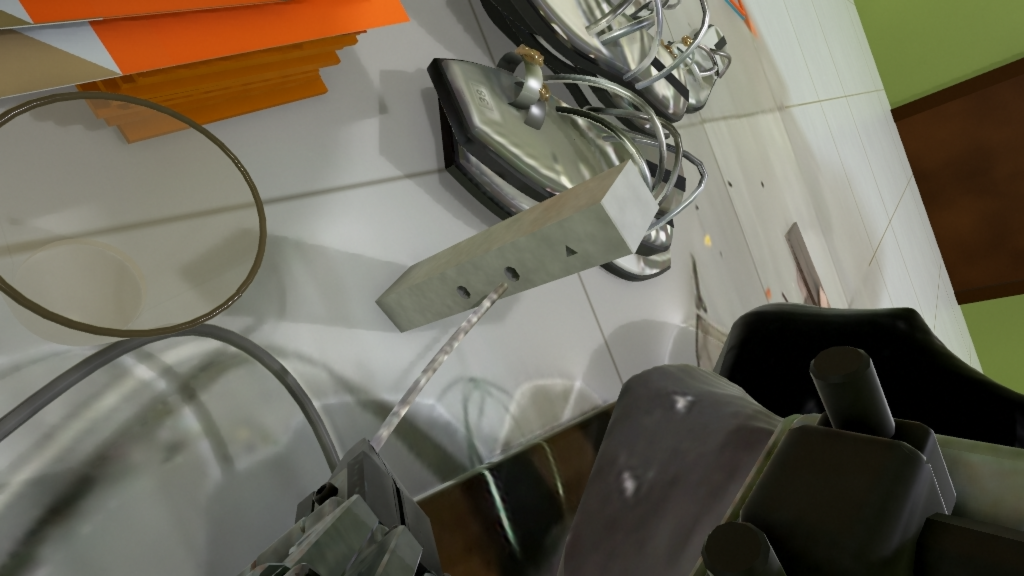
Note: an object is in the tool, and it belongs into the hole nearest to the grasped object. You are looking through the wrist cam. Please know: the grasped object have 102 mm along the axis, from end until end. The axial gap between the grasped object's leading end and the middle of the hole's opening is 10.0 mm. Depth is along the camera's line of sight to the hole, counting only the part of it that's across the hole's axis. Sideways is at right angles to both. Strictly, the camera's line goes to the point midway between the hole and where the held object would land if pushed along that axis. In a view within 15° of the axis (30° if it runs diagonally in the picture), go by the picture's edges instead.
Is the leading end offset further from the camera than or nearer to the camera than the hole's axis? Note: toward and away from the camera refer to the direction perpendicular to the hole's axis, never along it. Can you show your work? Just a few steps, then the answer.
Leading end at [504, 285], hole at [511, 274]
Gap along the axis ≈ 10.0 mm
Pushed straight in, it lands at [515, 271]
Its miss has a component of 4.3 px nearer to the camera
Scale that way ≈ 1.61 px/mm
Offset = 4.3 / 1.61 = 2.7 mm
So: Nearer
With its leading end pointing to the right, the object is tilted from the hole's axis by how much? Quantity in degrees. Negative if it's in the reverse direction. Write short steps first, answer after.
Leading end at [504, 285]
50 mm back along its center line: [438, 370]
If it were straight, that would be at [438, 369]
The difference has a component of 0.0 px to the right
At about 2.86 px/mm, that's 0.0 / 2.86 = 0.0 mm
Its tail end leans asin(0.0 / 50) = 0° that way
So: 0
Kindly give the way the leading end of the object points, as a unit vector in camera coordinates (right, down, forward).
[0.45, -0.60, 0.66]
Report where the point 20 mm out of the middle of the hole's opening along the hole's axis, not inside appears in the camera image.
[489, 302]
